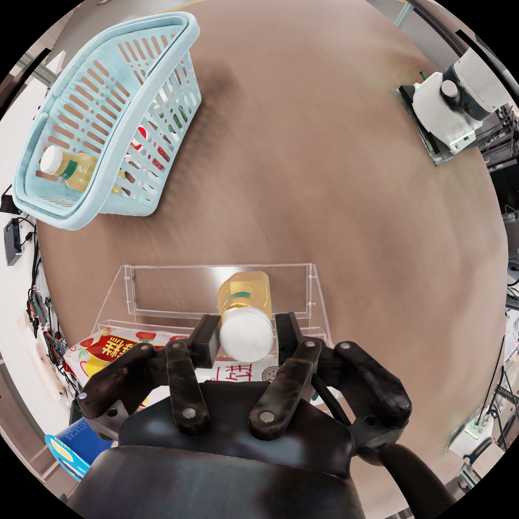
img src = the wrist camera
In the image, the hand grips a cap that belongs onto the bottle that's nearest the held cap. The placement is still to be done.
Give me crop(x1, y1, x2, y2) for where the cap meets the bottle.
crop(190, 280, 300, 390)
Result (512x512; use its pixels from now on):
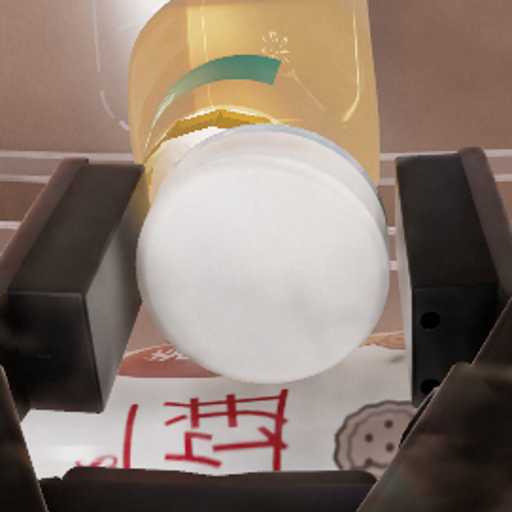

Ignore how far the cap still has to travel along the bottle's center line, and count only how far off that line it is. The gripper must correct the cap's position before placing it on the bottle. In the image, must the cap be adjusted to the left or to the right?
To the left

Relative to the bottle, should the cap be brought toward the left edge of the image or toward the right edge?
It should be brought toward the left edge.

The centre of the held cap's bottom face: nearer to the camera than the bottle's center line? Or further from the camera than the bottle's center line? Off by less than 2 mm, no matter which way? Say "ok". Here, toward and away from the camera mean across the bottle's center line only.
Nearer

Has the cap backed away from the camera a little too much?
No

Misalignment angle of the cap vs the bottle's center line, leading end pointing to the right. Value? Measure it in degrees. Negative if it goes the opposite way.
-0.5
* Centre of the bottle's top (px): (220,218)
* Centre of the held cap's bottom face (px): (268,235)
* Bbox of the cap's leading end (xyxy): [151, 122, 388, 339]
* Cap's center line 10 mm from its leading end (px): (264,259)
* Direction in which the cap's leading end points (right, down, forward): [0.02, -0.05, 1.00]
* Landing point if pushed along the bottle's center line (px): (272,218)
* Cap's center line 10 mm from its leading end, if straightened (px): (264,258)
